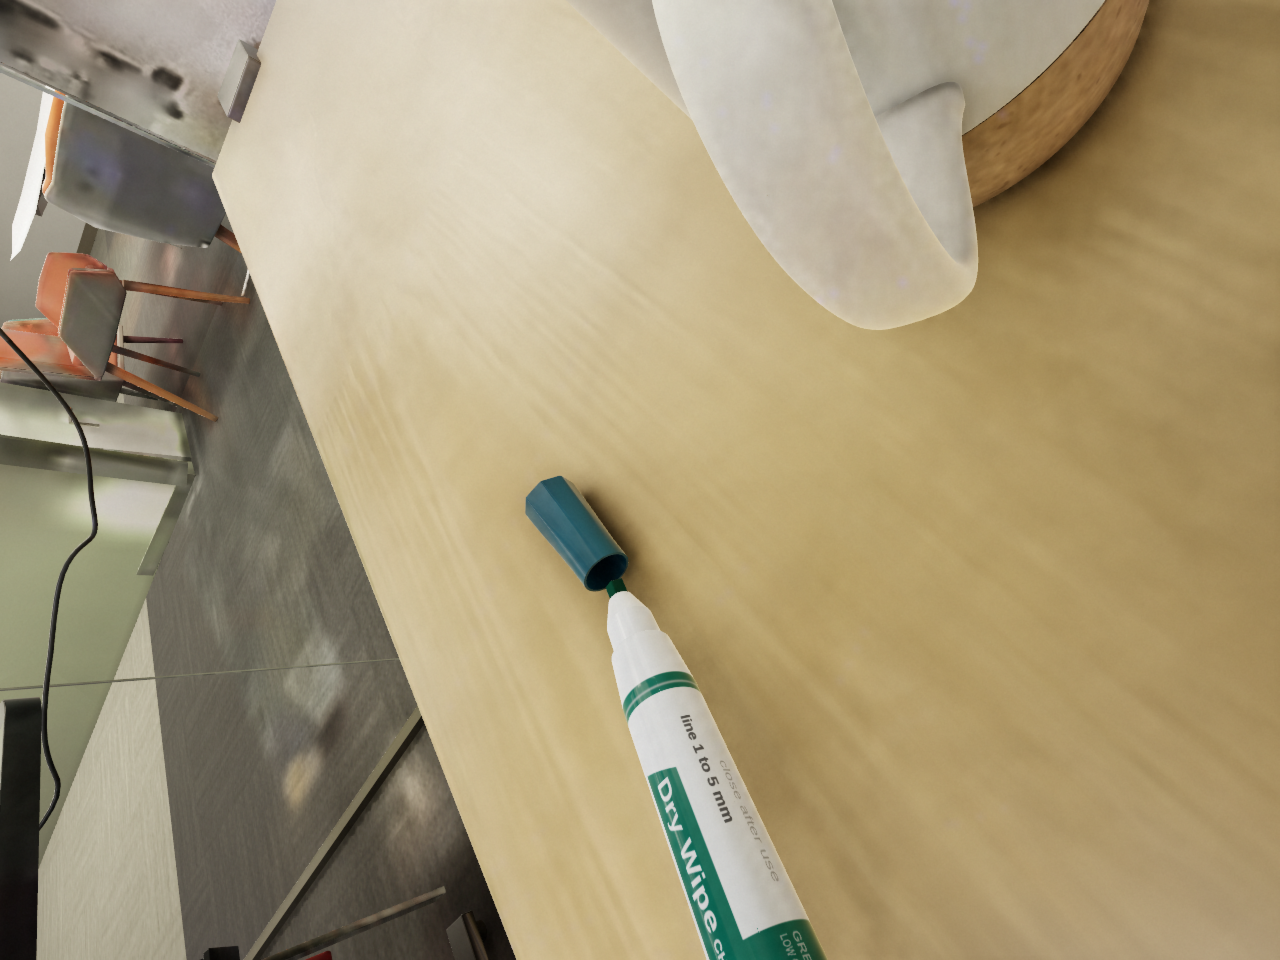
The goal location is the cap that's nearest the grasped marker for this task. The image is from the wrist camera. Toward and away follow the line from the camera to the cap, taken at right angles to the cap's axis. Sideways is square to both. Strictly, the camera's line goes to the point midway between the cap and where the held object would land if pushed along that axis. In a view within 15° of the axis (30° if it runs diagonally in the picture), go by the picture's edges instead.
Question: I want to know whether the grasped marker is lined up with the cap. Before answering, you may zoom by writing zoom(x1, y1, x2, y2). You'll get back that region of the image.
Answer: zoom(540, 500, 690, 650)
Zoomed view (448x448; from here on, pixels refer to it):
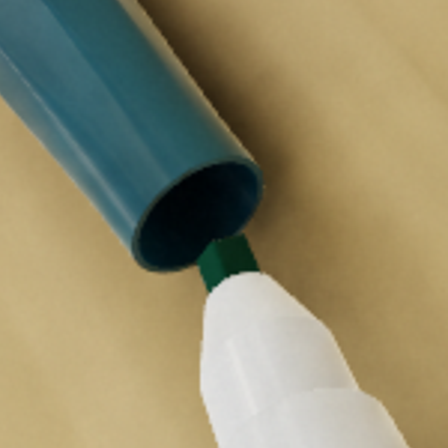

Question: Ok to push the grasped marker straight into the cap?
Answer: No. Tilt the grasped marker's back end 12° right and 10° away from the camera, pivoting on its leading end. Move the grasped marker 2.5 mm away from the camera. Then push it straight in.

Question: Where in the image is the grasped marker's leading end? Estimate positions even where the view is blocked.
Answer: [224, 239]

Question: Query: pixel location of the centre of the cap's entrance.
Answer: [199, 215]

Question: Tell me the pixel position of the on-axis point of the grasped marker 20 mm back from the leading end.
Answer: [293, 409]

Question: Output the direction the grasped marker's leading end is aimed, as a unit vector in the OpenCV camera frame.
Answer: [-0.32, -0.59, 0.74]

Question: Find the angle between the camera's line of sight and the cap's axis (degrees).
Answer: 57°

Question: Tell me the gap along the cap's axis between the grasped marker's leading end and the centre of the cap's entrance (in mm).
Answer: 5.3 mm

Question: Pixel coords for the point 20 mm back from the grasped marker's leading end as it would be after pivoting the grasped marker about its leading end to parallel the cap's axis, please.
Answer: [348, 398]

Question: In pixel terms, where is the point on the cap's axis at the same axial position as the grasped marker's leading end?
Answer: [228, 254]

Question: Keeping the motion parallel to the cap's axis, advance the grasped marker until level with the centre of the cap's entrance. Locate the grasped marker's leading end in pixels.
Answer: [194, 200]

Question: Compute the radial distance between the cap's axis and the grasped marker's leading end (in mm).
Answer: 2.5 mm
